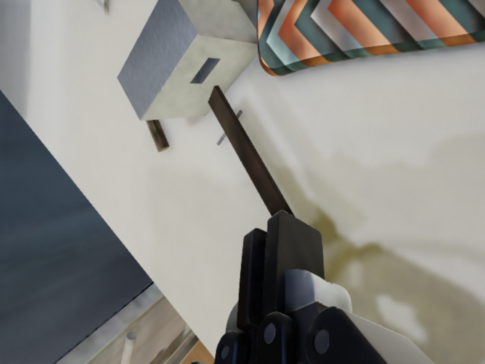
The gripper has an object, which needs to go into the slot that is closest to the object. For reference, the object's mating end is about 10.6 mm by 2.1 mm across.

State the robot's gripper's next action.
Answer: Roll the object 17° clockwise, as seen from its tail end. Shift the object 2.1 mm right. Then push it straight in.

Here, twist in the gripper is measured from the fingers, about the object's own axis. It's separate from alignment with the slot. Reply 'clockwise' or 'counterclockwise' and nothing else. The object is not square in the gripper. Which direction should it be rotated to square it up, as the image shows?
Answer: clockwise
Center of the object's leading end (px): (212, 93)
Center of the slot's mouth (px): (205, 71)
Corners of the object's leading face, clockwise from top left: (214, 86), (218, 85), (211, 100), (207, 101)
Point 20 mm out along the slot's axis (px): (226, 107)
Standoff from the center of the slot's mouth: 10.6 mm
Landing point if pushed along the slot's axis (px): (201, 74)
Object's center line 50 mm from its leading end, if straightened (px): (270, 191)
